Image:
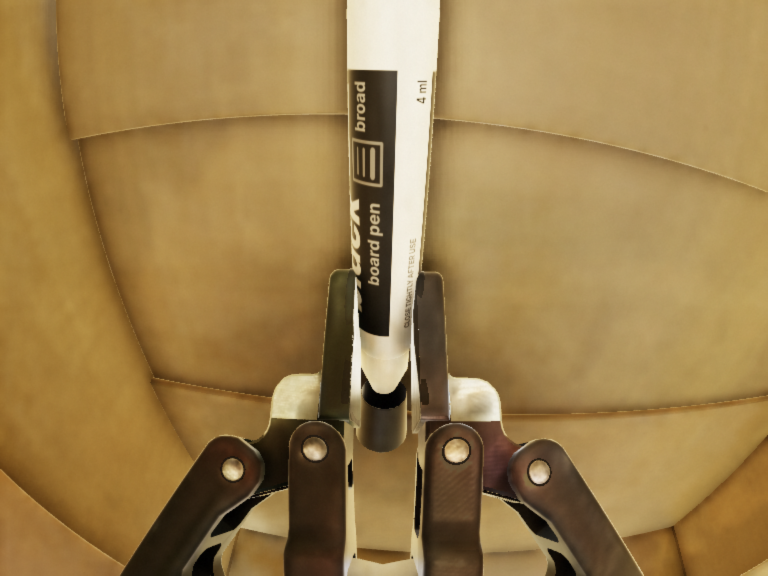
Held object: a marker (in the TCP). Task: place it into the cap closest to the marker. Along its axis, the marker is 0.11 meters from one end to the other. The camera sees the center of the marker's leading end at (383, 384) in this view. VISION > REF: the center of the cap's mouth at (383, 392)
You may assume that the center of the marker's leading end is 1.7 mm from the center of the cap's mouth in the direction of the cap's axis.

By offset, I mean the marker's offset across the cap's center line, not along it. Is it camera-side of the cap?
No.
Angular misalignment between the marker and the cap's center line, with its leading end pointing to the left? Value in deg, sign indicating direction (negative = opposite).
-1.5
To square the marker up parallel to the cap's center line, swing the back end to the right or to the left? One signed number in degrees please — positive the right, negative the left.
1.5
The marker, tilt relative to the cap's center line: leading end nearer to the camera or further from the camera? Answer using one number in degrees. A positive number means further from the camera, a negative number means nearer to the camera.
0.3
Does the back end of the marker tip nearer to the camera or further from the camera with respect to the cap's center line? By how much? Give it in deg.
nearer, 0.3°
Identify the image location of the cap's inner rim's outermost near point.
(382, 409)
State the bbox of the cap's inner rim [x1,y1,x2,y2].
[361, 376, 405, 409]
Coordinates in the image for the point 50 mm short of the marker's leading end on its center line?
(387, 247)
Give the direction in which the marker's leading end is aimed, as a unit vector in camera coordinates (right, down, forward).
[-0.02, 0.83, 0.56]
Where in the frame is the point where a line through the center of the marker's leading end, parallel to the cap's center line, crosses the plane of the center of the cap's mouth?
(383, 388)
